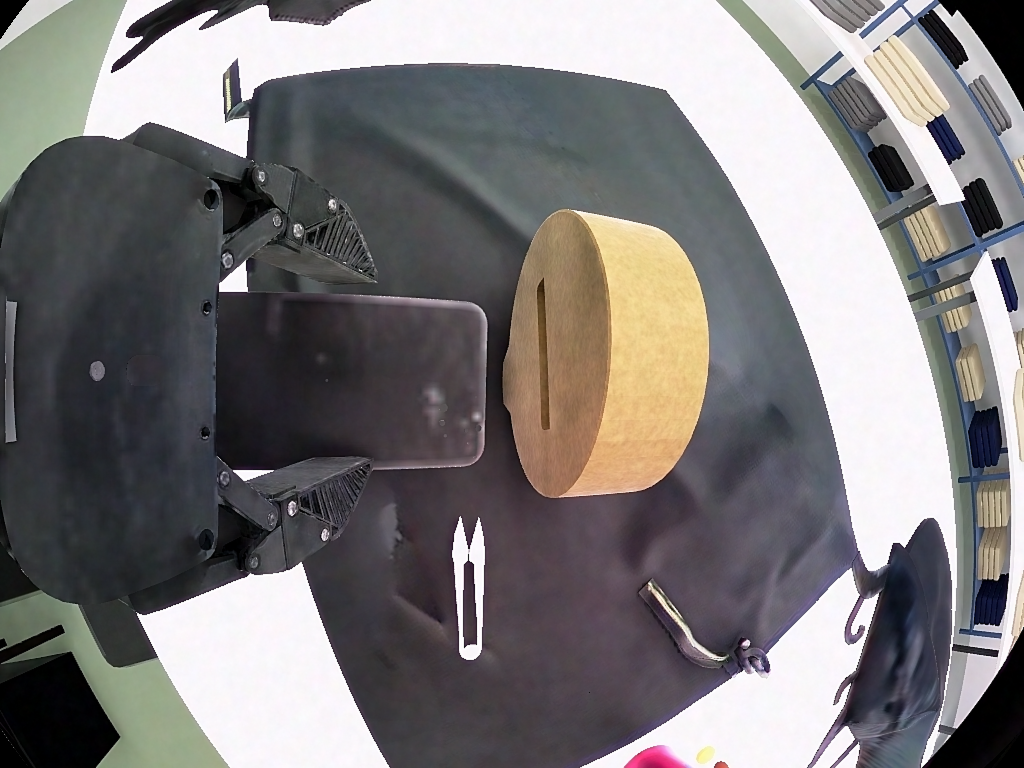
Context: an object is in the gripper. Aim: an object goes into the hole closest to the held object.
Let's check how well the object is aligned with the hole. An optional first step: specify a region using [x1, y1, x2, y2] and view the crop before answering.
[110, 140, 590, 620]
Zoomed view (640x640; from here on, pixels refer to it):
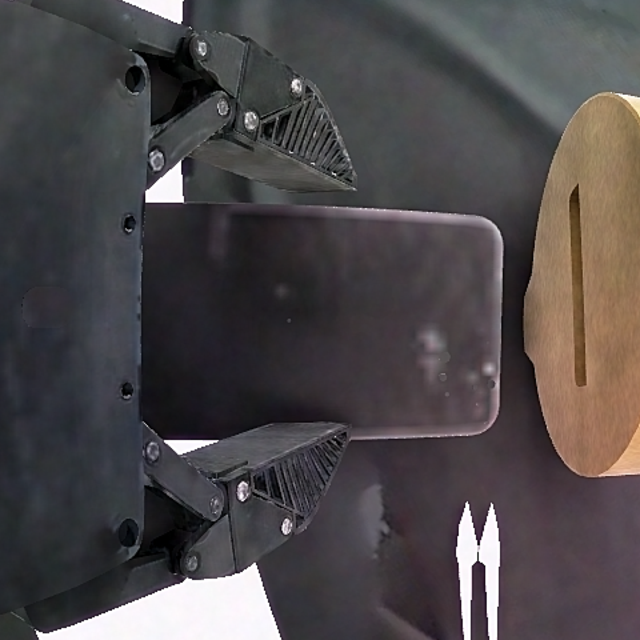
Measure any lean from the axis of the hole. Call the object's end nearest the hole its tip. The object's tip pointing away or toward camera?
away
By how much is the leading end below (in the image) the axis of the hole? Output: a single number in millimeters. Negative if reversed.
18
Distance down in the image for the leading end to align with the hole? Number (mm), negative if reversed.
-18
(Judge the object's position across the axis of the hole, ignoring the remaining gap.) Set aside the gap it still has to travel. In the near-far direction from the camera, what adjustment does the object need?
Move it farther from the camera.
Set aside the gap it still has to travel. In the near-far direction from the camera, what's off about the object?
It's too near the camera.
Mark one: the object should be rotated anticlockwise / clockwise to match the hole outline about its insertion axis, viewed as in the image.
anticlockwise
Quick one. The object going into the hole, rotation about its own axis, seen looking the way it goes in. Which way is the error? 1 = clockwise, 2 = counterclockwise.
1
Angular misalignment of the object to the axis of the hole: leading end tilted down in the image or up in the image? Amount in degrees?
0°
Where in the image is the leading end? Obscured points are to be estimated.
[498, 326]
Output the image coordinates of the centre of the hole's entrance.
[577, 283]
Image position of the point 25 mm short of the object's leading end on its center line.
[431, 325]
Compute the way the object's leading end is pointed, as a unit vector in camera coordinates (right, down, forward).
[0.92, 0.01, 0.39]
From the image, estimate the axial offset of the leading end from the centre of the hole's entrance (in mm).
35
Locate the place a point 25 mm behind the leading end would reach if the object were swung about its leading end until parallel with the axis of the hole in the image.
[429, 324]
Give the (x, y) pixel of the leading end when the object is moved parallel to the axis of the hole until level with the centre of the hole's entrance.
[588, 328]
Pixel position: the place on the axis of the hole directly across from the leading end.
[492, 279]
